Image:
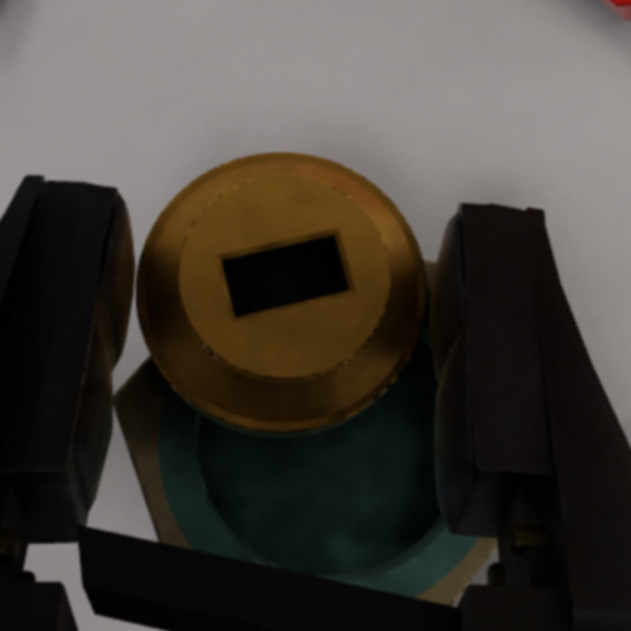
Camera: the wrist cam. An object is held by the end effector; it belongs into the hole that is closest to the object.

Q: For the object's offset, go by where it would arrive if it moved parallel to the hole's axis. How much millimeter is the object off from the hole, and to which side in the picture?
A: 9.2 mm to the left
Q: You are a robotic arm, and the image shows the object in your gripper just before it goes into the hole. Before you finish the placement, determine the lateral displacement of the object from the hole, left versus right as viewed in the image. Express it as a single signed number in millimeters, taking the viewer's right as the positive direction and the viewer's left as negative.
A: -9.2 mm
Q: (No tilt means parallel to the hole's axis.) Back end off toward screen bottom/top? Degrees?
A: Toward screen top, 4°
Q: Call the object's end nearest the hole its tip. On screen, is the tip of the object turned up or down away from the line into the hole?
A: down
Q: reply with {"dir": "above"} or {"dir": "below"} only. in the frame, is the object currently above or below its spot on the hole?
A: {"dir": "above"}
